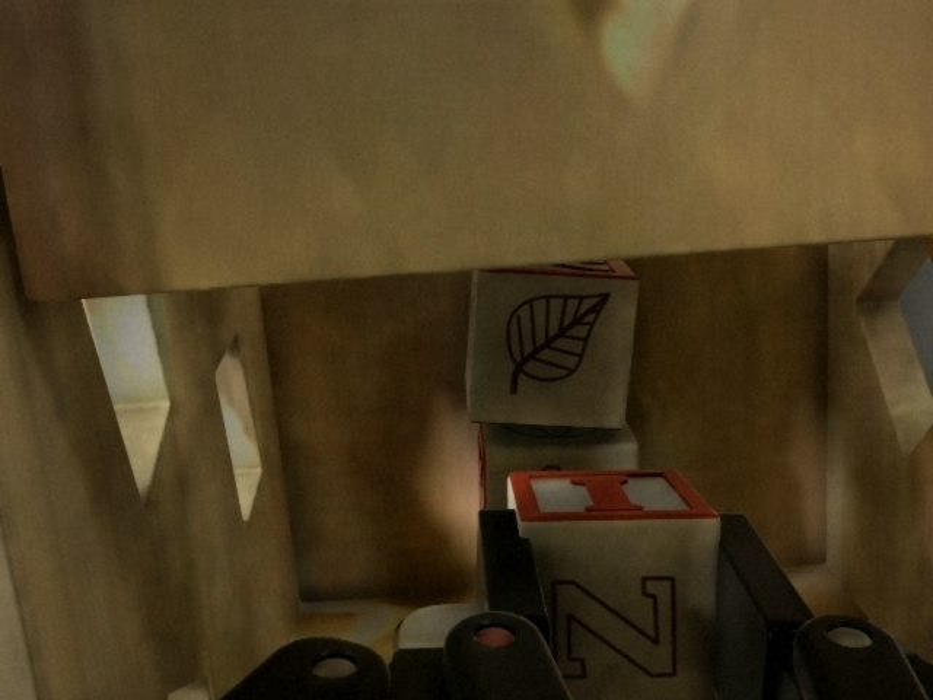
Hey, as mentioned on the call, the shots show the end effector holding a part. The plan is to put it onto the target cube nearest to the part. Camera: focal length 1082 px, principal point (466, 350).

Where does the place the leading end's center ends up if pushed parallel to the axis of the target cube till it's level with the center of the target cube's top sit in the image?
(577, 504)

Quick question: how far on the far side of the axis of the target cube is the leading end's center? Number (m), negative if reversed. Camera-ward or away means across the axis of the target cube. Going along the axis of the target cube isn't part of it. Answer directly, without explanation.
-0.002

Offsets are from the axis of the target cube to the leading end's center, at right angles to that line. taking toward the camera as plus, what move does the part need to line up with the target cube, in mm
-2 mm

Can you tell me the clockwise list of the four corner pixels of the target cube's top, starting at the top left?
(481, 447), (641, 442), (639, 586), (485, 590)

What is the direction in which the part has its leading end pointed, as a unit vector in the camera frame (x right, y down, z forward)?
[-0.03, -0.13, 0.99]

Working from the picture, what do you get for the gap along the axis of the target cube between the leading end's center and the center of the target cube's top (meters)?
0.023

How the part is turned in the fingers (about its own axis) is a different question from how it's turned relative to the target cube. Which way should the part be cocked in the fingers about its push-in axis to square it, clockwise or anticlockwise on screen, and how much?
clockwise, 2°

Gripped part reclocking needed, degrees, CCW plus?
-2°

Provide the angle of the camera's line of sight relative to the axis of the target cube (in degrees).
24

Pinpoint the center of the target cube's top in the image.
(561, 518)

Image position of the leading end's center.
(592, 555)

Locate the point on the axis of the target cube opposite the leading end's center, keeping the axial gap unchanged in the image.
(575, 571)

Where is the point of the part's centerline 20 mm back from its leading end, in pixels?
(610, 596)

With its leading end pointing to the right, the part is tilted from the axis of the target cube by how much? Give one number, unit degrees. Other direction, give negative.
-2

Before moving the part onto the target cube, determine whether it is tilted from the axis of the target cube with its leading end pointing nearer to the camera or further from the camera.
Further

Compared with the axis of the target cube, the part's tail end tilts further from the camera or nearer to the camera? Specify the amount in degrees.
7° nearer

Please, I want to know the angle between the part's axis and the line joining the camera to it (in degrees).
20

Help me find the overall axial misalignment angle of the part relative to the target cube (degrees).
7
